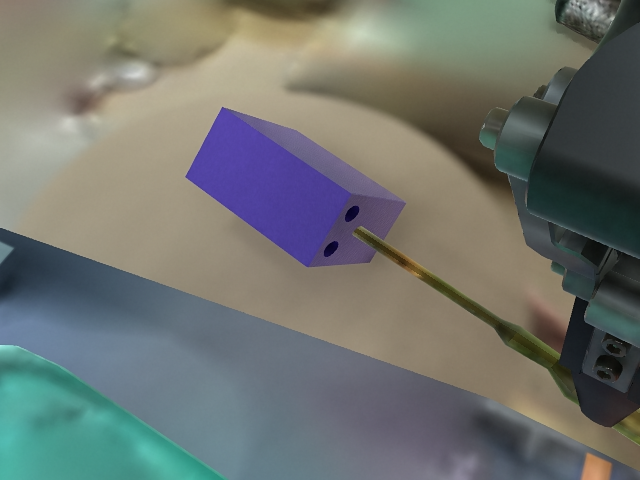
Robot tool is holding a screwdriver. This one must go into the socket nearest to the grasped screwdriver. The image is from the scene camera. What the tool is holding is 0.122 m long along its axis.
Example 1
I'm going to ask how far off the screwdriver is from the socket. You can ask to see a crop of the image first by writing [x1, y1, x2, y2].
[330, 180, 450, 300]
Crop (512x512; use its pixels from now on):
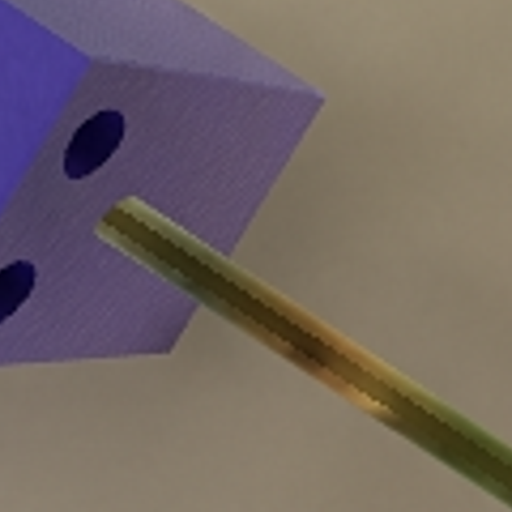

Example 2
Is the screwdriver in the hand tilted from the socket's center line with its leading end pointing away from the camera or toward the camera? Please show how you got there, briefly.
If it were straight, the screwdriver would be seen about 71° from end-on
It's seen about 78° from end-on
Its tail end leans 78 - 71 = 7° away from the camera, so its leading end points toward the camera
Answer: Toward

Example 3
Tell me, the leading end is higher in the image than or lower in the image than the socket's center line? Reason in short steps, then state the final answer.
Leading end at [112, 213], socket at [94, 144]
Gap along the axis ≈ 3.3 mm
Pushed straight in, it lands at [73, 187]
Its miss has a component of 46.8 px down in the image
Scale that way ≈ 15.03 px/mm
Offset = 46.8 / 15.03 = 3.1 mm
Answer: Lower

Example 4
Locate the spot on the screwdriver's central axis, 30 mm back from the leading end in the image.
[492, 468]

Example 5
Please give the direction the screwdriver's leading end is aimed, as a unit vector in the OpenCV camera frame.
[-0.80, -0.55, 0.24]

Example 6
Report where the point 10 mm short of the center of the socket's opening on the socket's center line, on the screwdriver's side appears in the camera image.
[213, 225]

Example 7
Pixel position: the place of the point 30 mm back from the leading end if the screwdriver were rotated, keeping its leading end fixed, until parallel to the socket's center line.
[483, 470]
